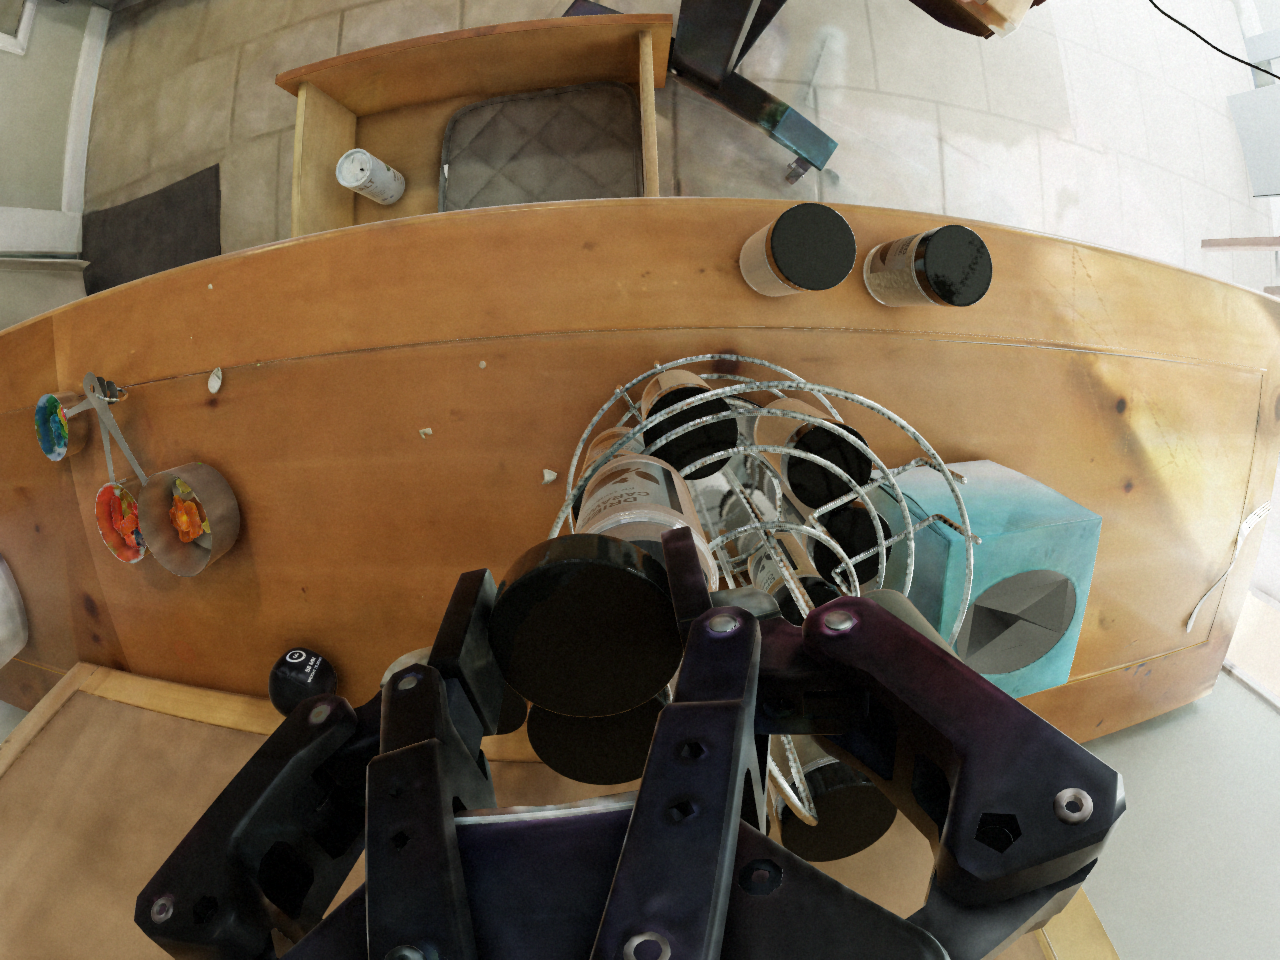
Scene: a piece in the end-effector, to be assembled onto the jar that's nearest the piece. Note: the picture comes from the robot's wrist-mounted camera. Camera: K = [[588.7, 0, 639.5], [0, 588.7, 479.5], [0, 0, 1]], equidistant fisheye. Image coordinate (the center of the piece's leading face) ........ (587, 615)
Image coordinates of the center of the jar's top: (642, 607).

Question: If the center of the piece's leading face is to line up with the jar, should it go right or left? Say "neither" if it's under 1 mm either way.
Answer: Right
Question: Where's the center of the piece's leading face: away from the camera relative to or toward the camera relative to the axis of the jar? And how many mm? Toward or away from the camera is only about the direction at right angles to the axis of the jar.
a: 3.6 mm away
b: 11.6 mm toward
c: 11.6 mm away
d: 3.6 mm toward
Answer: d
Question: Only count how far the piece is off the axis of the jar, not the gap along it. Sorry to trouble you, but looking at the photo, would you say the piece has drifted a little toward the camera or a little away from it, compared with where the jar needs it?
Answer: toward
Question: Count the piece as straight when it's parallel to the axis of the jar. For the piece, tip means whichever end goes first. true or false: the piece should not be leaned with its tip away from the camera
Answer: false
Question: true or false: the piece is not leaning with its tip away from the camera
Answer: true
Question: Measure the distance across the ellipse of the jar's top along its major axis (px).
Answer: 154 px
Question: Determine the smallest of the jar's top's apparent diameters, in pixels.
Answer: 135 px
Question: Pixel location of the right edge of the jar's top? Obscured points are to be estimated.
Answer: (718, 610)
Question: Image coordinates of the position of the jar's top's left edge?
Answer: (564, 603)
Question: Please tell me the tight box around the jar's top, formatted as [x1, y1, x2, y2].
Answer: [565, 535, 719, 671]
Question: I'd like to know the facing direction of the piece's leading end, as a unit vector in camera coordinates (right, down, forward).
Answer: [-0.06, -0.36, 0.93]
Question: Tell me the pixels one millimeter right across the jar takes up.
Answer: 3.9
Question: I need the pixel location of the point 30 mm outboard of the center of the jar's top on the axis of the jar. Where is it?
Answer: (644, 671)
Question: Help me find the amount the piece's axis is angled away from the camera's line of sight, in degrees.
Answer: 34°
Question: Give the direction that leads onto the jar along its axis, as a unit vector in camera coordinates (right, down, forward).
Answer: [-0.01, -0.26, 0.96]
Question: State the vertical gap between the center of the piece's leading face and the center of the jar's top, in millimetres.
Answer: 12.6 mm
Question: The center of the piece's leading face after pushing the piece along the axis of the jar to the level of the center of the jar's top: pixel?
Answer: (590, 592)
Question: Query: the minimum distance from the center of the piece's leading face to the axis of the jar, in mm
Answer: 14.0 mm
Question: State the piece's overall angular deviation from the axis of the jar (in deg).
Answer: 6°
